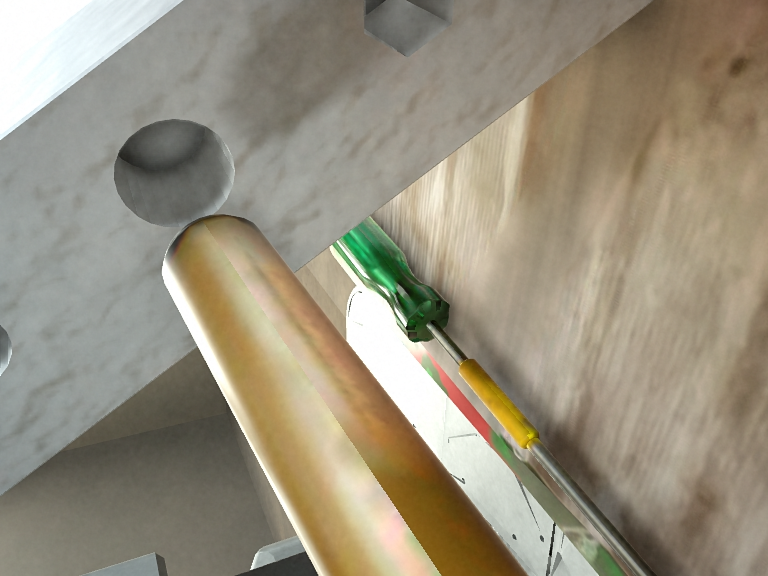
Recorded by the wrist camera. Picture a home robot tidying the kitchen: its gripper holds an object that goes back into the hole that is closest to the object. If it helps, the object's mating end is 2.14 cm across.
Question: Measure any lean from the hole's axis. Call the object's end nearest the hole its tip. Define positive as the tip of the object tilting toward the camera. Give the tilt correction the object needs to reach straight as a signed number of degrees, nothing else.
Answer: -10

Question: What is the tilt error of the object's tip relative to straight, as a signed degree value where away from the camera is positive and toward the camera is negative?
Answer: -10°

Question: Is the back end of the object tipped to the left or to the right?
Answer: right

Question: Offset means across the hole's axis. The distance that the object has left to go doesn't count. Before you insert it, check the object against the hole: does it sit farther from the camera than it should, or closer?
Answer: Farther

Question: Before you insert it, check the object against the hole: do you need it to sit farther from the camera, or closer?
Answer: Closer

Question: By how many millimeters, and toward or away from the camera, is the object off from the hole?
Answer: 3.8 mm away from the camera.
